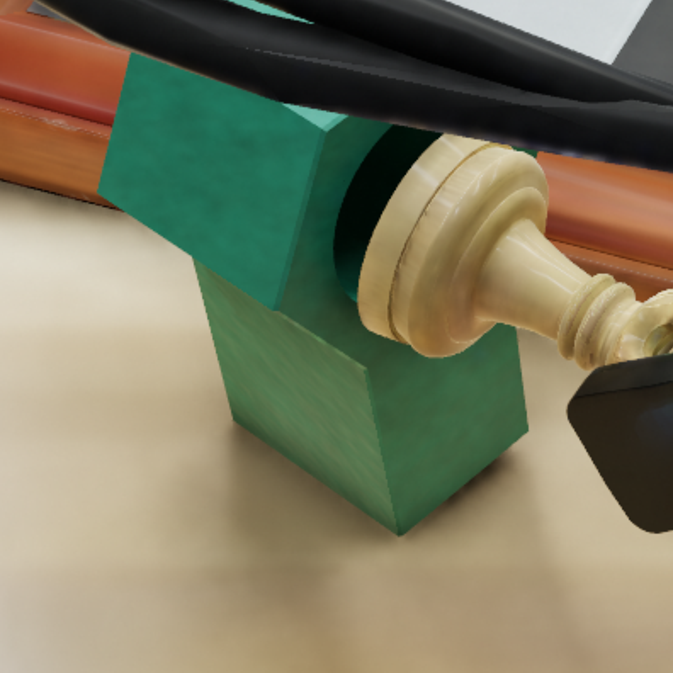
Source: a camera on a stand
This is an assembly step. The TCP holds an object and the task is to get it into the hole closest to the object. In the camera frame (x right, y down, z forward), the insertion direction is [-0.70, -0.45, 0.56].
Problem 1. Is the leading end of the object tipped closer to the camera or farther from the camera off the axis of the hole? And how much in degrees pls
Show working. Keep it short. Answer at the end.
Leading end at (426,228)
30 mm back along its center line: (615,330)
If it were straight, that would be at (590,332)
The difference has a component of 24.2 px farther from the camera
At about 4.05 px/mm, that's 24.2 / 4.05 = 6.0 mm
Its rear end leans asin(6.0 / 30) = 12° that way, so its leading end points closer to the camera
Final answer: 12° closer
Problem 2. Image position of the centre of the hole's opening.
(419,201)
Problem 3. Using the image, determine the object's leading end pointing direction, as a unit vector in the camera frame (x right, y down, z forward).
[-0.81, -0.45, 0.38]
